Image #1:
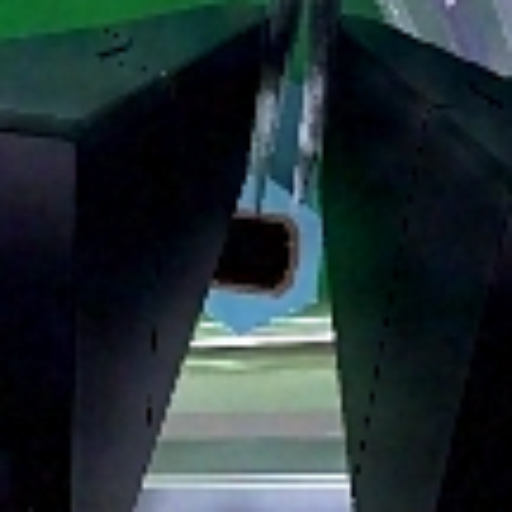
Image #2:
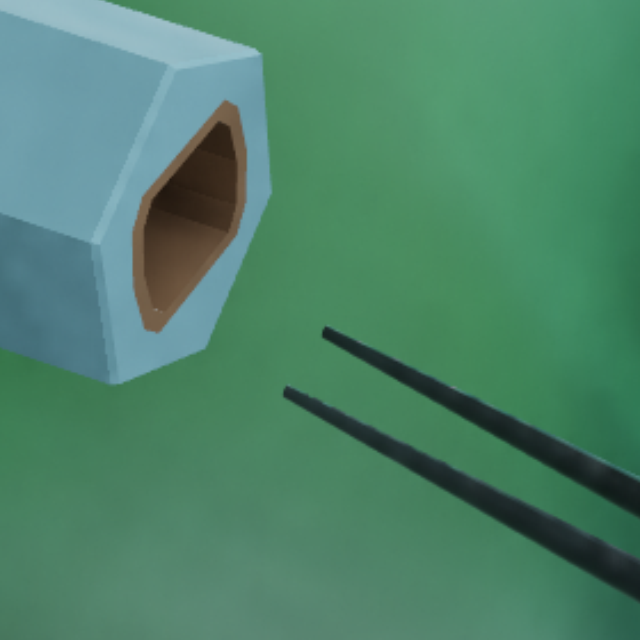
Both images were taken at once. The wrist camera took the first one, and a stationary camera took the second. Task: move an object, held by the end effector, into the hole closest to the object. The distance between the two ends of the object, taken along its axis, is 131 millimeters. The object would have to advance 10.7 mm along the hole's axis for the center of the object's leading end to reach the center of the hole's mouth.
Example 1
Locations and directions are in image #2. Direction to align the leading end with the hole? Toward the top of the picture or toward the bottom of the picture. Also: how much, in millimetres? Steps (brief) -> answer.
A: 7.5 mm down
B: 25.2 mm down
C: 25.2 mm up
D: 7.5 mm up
Leading end at (304, 360), hole at (191, 216)
Gap along the axis ≈ 10.7 mm
Pushed straight in, it lands at (175, 317)
Its miss has a component of 100.6 px toward the bottom of the picture
Scale that way ≈ 13.36 px/mm
Offset = 100.6 / 13.36 = 7.5 mm
Answer: D
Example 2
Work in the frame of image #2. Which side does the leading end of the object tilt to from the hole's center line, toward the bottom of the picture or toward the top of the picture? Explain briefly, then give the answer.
Leading end at (304, 360)
20 mm back along its center line: (542, 487)
If it were straight, that would be at (552, 443)
The difference has a component of 46.7 px toward the bottom of the picture
At about 13.36 px/mm, that's 46.7 / 13.36 = 3.5 mm
Its back end leans asin(3.5 / 20) = 10° that way, so its leading end points toward the top of the picture
Answer: up
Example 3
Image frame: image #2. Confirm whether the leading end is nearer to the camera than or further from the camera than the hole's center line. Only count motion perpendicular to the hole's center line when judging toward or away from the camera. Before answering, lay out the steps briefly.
Leading end at (304, 360), hole at (191, 216)
Gap along the axis ≈ 10.7 mm
Pushed straight in, it lands at (175, 317)
Its miss has a component of 15.3 px further from the camera
Scale that way ≈ 5.53 px/mm
Offset = 15.3 / 5.53 = 2.8 mm
Answer: further
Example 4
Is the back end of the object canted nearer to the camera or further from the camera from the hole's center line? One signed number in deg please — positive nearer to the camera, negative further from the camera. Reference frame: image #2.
-11
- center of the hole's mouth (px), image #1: (248, 252)
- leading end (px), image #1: (276, 211)
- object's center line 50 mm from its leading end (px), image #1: (291, 104)
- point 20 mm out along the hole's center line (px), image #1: (246, 256)
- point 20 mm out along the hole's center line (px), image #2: (440, 298)
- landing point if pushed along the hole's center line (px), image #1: (275, 211)
